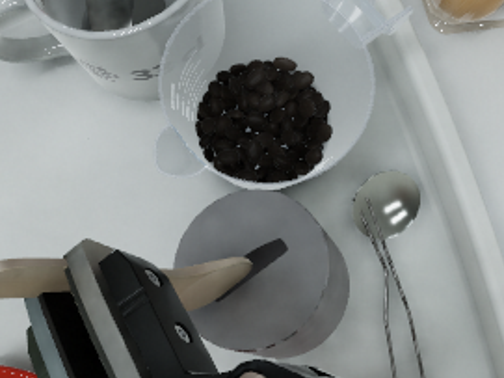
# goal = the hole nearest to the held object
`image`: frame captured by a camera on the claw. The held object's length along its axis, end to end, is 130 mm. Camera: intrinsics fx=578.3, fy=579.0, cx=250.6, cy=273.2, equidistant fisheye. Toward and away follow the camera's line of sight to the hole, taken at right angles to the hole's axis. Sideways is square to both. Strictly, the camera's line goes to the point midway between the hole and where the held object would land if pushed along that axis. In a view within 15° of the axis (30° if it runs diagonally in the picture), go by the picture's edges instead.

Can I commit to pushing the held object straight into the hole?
Not yet. Swing the held object's back end 8.8 deg toward the top of the picture and 4.6 deg to the far side, pivoting on its leading end. Move the held object 8.4 mm toward the top of the picture. Then slide it straight in.

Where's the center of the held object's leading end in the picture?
(231, 284)

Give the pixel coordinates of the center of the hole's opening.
(246, 267)

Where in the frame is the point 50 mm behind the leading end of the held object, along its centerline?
(171, 282)

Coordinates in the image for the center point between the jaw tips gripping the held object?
(80, 277)

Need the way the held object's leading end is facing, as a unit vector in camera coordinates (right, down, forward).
[0.34, 0.03, 0.94]

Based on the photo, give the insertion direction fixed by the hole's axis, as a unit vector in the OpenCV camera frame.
[0.33, 0.20, 0.92]

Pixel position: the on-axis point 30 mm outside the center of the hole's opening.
(216, 249)

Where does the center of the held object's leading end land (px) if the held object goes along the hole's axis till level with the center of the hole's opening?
(232, 284)
